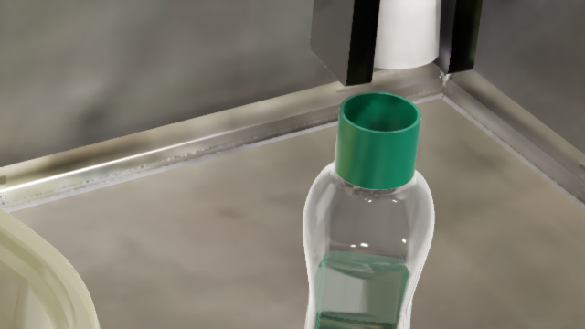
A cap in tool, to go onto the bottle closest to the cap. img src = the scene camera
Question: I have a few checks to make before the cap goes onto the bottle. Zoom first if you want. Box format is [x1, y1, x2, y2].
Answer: [290, 0, 520, 230]
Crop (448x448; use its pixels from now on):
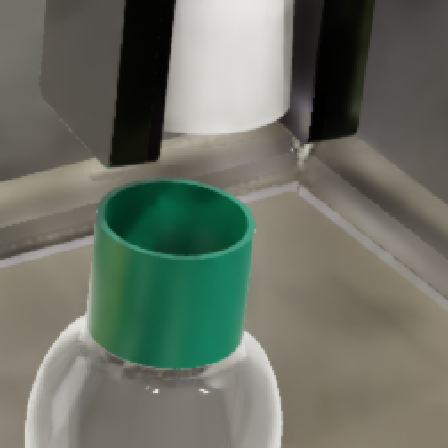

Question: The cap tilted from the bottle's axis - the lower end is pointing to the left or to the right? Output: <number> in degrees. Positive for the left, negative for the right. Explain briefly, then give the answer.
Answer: Lower end at [197, 99]
10 mm back along its center line: [200, 24]
If it were straight, that would be at [205, 28]
The difference has a component of 5.4 px to the left
At about 8.16 px/mm, that's 5.4 / 8.16 = 0.7 mm
Its rear end leans asin(0.7 / 10) = 4° that way, so its lower end points to the right
Answer: -4

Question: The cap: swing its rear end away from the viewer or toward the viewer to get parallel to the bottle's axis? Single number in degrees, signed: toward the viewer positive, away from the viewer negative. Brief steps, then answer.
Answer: If it were straight, the cap would be seen about 61° from end-on
It's seen about 68° from end-on
Its rear end leans 68 - 61 = 7° away from the viewer, so its lower end points toward the viewer
Answer: 7

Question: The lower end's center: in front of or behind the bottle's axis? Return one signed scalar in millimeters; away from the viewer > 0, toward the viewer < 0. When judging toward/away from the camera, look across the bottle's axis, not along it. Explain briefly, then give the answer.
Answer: Lower end at [197, 99], bottle at [176, 218]
Gap along the axis ≈ 19.0 mm
Pushed straight on, it lands at [183, 231]
Its miss has a component of 12.4 px toward the viewer
Scale that way ≈ 3.98 px/mm
Offset = 12.4 / 3.98 = 3.1 mm
Answer: -3.1

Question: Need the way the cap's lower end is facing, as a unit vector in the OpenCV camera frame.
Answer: [-0.02, 0.91, 0.42]

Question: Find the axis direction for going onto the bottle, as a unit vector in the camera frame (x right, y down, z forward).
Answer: [-0.07, 0.85, 0.52]
